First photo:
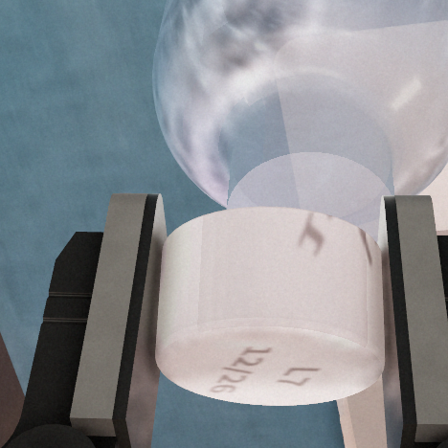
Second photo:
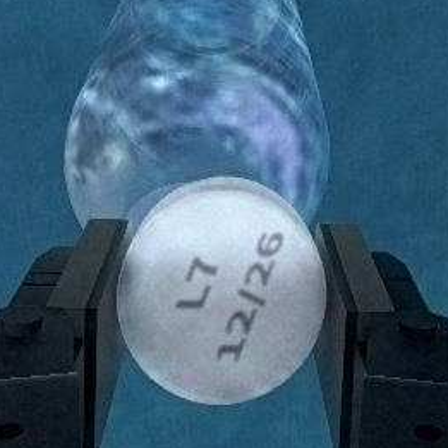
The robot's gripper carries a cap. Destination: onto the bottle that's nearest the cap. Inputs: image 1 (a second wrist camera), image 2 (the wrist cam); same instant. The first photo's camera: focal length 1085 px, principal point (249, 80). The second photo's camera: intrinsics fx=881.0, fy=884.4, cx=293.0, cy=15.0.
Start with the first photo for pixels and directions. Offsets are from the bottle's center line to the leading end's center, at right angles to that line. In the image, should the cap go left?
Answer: No

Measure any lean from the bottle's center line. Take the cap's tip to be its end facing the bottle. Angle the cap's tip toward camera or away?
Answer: away
